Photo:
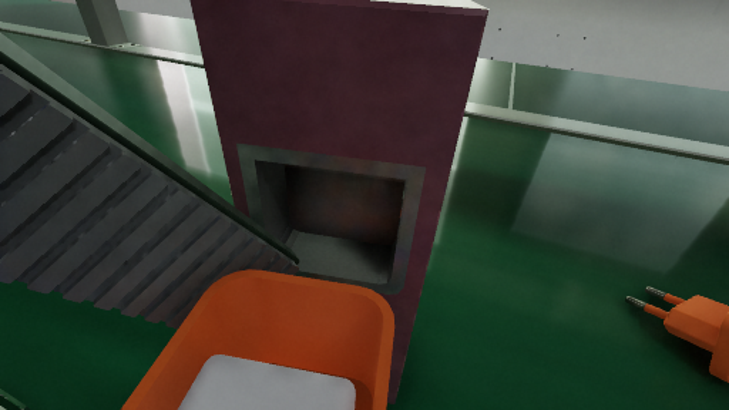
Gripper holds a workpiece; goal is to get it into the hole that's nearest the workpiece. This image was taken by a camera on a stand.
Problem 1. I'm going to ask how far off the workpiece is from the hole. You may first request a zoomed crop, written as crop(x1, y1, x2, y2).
crop(160, 30, 540, 410)
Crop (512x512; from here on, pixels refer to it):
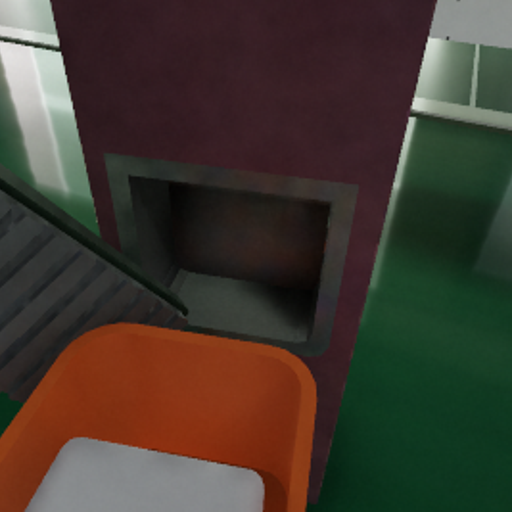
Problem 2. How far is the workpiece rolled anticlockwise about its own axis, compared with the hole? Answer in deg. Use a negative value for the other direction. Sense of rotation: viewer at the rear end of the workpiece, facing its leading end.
1
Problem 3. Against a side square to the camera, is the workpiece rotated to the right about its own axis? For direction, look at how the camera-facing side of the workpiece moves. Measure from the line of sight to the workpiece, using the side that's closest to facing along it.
No
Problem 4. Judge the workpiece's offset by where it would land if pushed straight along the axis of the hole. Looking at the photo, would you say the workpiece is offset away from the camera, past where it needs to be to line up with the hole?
Yes
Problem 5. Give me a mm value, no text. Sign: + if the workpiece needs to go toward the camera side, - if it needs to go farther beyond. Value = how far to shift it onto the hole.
10.0
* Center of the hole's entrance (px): (228, 268)
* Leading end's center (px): (206, 403)
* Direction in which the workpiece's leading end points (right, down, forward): [0.16, -0.57, 0.81]
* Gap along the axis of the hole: 20.4 mm
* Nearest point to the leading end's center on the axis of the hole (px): (192, 356)
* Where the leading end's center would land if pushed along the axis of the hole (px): (237, 312)
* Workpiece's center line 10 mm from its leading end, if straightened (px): (185, 465)
